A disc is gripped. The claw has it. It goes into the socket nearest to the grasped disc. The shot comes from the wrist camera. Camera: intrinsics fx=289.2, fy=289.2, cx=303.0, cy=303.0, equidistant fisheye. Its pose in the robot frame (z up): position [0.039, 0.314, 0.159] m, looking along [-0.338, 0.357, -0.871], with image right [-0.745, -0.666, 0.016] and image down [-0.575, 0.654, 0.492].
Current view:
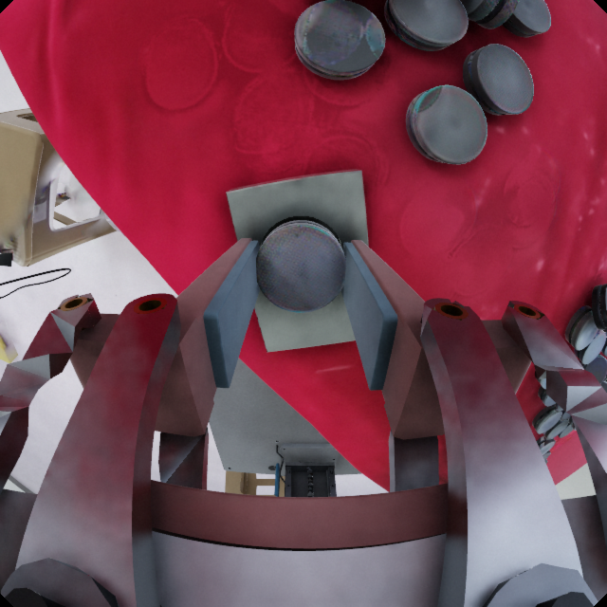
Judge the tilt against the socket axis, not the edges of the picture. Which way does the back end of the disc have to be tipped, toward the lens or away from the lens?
Away from the lens
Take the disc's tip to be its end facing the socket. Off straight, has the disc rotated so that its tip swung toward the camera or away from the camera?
Away from the camera
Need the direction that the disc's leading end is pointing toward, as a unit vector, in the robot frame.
[-0.07, 0.07, -1.00]
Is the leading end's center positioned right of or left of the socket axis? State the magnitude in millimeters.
0.0 mm
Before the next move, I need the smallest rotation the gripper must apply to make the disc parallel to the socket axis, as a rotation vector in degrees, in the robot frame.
[-4, -4, 0]
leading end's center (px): (301, 261)
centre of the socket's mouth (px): (301, 257)
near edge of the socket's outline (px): (300, 215)
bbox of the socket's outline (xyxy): [258, 215, 342, 294]
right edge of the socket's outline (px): (343, 256)
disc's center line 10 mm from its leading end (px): (301, 268)
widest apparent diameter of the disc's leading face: 83 px
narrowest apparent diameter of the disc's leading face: 79 px
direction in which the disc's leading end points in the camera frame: [-0.01, -0.40, 0.91]
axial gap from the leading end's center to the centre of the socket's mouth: 2.9 mm
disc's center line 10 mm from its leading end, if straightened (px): (301, 271)
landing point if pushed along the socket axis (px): (301, 258)
